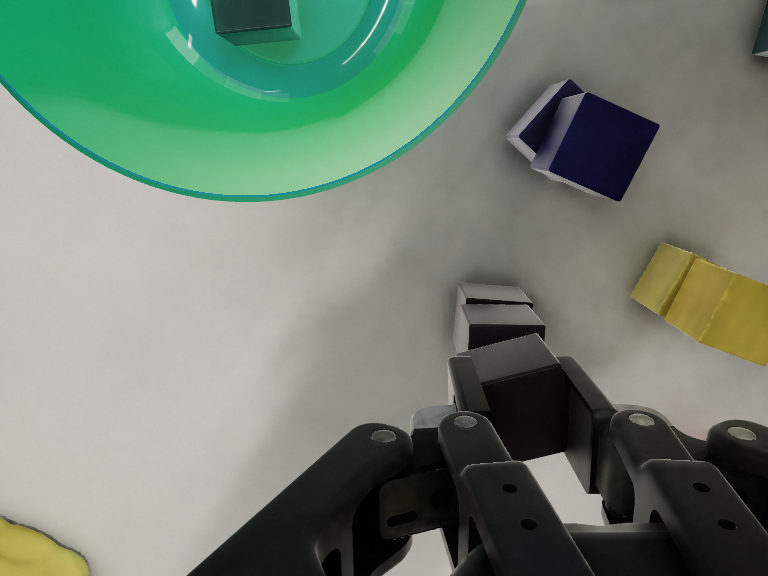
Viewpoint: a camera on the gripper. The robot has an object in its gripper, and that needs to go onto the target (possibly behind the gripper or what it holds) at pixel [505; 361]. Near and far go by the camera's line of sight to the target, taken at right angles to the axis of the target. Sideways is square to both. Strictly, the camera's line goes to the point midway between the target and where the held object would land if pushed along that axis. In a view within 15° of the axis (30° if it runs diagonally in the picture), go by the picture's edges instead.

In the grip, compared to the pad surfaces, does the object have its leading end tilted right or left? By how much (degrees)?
0 degrees

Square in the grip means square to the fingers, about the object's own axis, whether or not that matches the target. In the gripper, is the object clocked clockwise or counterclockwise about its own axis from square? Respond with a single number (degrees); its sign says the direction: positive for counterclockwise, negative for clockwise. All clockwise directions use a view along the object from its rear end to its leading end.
15

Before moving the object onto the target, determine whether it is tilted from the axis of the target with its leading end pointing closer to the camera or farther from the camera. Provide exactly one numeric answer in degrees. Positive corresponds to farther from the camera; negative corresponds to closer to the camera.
0

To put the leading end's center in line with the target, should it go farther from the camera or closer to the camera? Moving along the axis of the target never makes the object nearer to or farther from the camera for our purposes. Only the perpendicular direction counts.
farther

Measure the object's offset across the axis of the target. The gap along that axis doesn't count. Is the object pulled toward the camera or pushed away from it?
pulled

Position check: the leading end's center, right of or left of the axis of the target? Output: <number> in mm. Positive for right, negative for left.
-2.9

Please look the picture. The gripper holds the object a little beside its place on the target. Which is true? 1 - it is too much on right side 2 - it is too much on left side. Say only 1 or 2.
2

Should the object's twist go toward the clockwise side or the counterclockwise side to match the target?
clockwise

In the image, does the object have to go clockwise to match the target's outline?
Yes.
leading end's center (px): [505, 380]
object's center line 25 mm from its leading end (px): [523, 418]
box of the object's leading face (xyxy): [455, 331, 554, 426]
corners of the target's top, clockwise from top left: [469, 324], [547, 325], [541, 396], [465, 395]
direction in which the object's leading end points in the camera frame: [0.01, -0.24, 0.97]

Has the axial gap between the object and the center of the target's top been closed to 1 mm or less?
no
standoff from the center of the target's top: 16.9 mm
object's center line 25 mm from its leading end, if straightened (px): [523, 418]
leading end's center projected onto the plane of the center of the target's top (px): [495, 359]
